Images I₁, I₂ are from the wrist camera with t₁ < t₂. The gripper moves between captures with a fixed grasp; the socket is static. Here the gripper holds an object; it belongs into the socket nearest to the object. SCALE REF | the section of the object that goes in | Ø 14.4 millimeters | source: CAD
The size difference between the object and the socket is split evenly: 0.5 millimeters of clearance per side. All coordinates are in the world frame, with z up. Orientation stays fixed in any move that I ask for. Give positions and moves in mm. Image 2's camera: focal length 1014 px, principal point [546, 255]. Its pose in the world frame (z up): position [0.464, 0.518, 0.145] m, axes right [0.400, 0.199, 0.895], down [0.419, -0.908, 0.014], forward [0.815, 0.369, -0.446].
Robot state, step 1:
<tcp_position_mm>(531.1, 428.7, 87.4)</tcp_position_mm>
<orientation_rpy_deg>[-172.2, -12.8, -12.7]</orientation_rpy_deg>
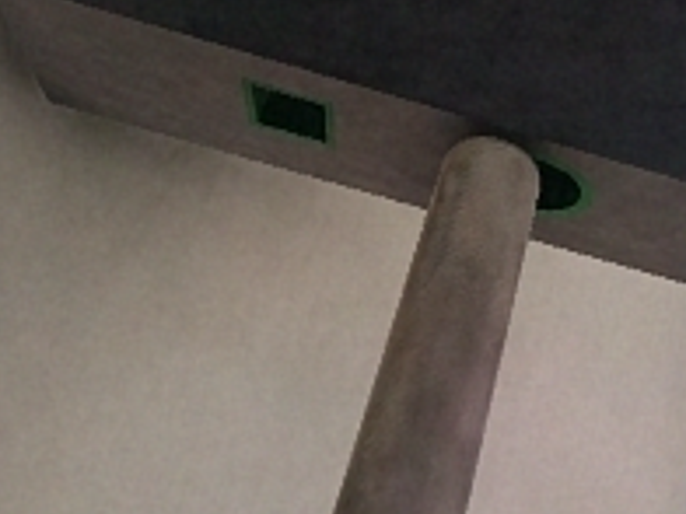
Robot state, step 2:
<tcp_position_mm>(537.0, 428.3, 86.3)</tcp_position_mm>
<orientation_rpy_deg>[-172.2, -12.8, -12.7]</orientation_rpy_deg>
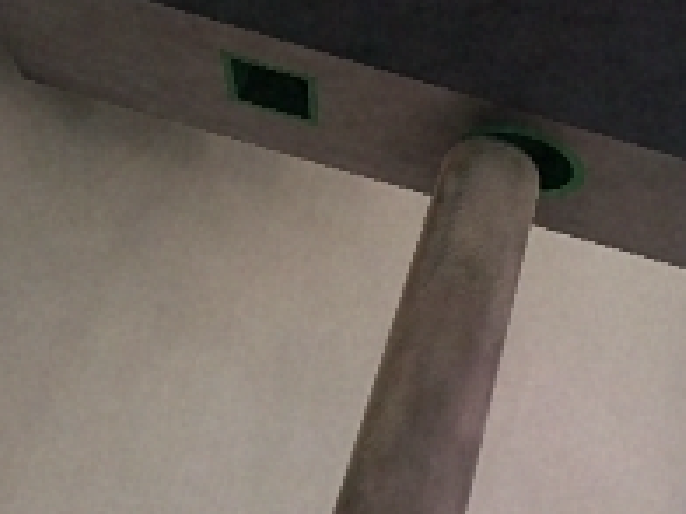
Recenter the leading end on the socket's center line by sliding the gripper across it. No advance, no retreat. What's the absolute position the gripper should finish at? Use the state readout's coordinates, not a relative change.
(538.7, 428.2, 89.6)

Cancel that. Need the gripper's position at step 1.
(531.1, 428.7, 87.4)
